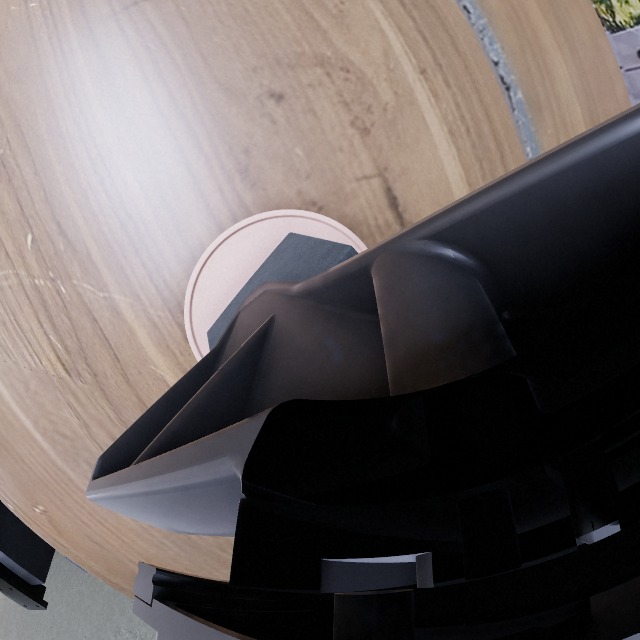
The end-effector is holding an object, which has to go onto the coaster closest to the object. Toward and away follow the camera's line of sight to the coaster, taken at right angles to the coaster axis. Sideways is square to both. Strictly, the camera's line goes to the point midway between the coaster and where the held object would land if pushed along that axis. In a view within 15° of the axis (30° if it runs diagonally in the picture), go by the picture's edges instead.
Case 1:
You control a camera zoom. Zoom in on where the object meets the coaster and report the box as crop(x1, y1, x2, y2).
crop(120, 140, 490, 510)
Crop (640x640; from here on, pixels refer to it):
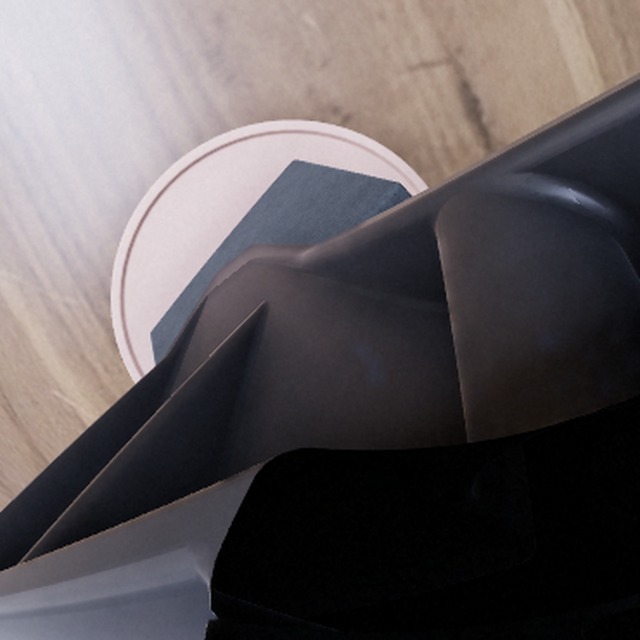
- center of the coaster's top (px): (292, 304)
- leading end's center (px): (297, 308)
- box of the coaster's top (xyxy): [122, 130, 448, 450]
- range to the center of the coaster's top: 14.3 cm
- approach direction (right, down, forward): [-0.25, -0.29, 0.92]
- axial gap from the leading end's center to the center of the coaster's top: 7 mm
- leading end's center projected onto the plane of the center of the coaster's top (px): (292, 300)
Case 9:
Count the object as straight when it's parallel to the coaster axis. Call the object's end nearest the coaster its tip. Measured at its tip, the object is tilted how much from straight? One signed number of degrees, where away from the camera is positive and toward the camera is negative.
-6°
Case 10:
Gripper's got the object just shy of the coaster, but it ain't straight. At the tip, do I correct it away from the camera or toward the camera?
Away
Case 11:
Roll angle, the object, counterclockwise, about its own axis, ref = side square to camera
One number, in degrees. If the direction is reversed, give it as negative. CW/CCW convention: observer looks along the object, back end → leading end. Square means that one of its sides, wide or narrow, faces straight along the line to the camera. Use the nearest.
7
